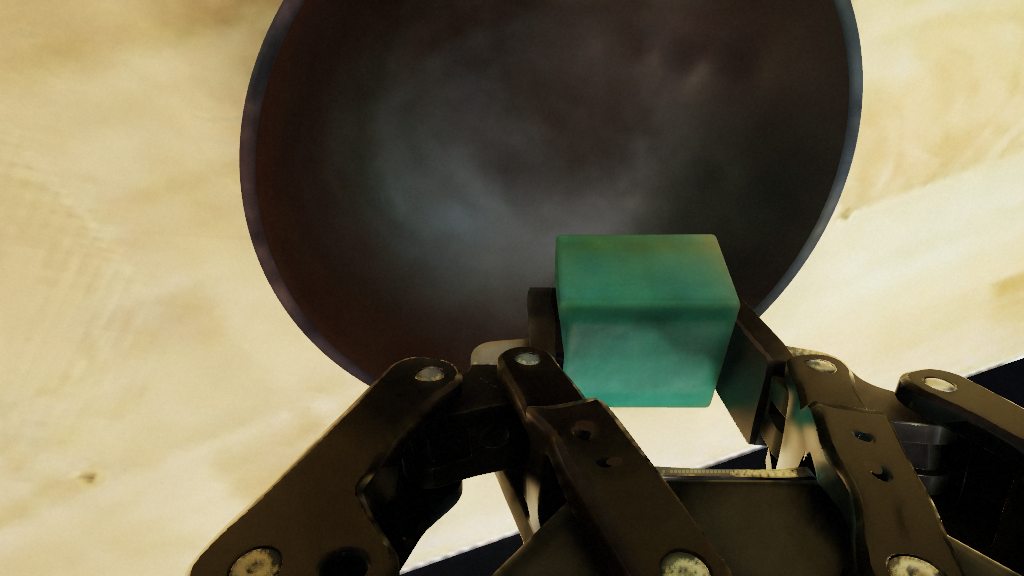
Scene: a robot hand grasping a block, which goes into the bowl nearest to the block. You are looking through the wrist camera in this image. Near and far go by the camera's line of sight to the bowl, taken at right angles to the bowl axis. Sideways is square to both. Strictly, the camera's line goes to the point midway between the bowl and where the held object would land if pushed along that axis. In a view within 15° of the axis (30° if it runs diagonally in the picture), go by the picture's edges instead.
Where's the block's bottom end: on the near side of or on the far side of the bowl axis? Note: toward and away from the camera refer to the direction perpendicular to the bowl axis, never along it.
Far side
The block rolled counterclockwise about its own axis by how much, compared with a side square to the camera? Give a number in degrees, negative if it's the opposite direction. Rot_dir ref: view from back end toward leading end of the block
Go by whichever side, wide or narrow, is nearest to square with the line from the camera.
-14
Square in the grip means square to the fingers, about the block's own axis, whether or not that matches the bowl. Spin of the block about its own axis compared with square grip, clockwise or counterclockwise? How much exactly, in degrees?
Counterclockwise, 2°
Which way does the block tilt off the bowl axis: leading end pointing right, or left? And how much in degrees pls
Right, 13°
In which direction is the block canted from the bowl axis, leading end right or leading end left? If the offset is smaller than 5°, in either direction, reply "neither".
Right
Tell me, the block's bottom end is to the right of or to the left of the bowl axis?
Right
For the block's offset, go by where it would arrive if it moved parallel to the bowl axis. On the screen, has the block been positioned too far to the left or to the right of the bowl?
It has been positioned too far to the right.
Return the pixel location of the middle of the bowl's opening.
(572, 202)
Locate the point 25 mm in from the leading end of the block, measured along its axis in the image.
(640, 357)
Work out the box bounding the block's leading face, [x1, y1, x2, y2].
[551, 231, 716, 336]
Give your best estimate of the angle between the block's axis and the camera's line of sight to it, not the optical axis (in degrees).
43°
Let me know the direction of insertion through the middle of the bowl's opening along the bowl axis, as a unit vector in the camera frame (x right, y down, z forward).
[-0.19, -0.57, 0.80]
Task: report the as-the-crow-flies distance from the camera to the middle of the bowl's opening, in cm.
17.6 cm
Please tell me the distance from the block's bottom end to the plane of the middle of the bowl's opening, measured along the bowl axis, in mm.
19 mm
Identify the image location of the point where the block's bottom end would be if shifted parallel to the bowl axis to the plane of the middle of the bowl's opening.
(606, 251)
